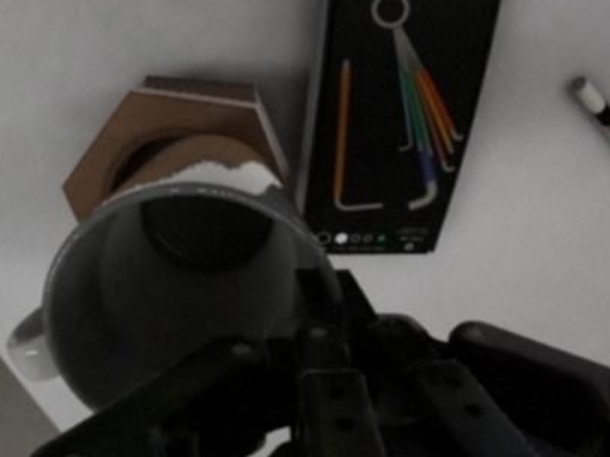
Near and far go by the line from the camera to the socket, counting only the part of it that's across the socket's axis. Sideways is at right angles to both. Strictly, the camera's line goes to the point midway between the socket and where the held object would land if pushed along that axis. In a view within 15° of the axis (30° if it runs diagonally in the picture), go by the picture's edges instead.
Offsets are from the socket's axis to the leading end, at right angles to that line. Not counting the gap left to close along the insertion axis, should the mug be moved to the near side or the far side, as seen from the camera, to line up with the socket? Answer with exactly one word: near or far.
far
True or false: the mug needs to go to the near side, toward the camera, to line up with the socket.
False
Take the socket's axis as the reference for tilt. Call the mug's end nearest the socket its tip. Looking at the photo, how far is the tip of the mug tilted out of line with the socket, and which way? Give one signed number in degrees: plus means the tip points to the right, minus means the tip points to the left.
-4°
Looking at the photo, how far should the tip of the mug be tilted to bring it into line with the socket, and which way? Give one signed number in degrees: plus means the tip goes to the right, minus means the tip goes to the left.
4°
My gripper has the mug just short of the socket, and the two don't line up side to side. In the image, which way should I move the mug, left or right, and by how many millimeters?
Left, 13.5 mm
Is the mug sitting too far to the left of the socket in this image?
No
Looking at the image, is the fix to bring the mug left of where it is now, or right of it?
The fix is to bring it left.
